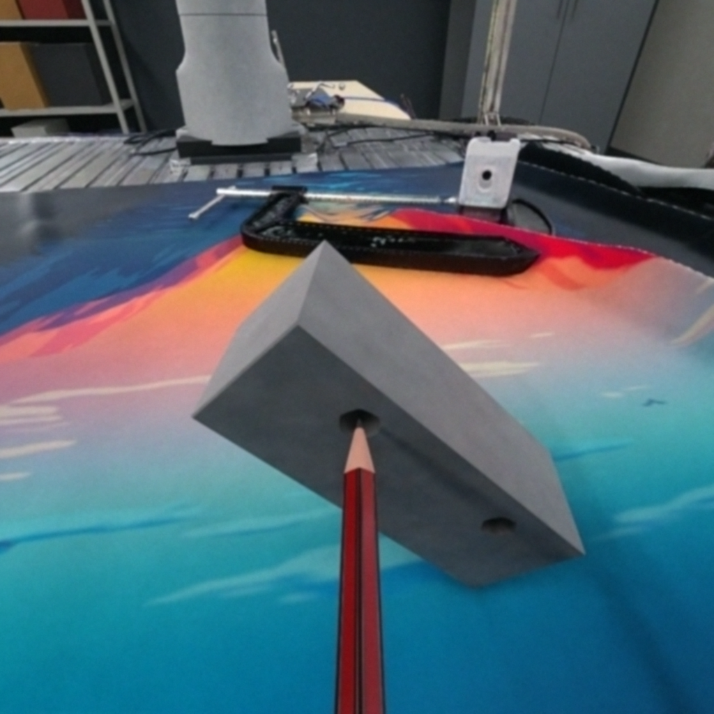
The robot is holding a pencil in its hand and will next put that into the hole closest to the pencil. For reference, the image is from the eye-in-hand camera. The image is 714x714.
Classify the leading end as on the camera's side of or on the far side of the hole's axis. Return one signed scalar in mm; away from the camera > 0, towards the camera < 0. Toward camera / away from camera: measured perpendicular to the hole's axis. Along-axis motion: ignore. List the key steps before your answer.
Leading end at [359, 419], hole at [359, 424]
Gap along the axis ≈ 2.1 mm
Pushed straight in, it lands at [360, 413]
Its miss has a component of 11.3 px towards the camera
Scale that way ≈ 2.72 px/mm
Offset = 11.3 / 2.72 = 4.2 mm
Answer: -4.2
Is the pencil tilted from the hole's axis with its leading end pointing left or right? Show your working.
Leading end at [359, 419]
50 mm back along its center line: [360, 646]
If it were straight, that would be at [335, 661]
The difference has a component of 22.7 px right
At about 6.74 px/mm, that's 22.7 / 6.74 = 3.4 mm
Its tail end leans asin(3.4 / 50) = 4° that way, so its leading end points left
Answer: Left
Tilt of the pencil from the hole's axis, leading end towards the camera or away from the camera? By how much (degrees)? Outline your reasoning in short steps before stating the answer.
If it were straight, the pencil would be seen about 47° from end-on
It's seen about 40° from end-on
Its tail end leans 47 - 40 = 7° towards the camera, so its leading end points away from the camera
Answer: Away, 7 deg
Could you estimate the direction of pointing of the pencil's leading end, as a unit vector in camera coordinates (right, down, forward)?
[0.00, -0.53, 0.85]
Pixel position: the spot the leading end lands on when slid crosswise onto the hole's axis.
[358, 430]
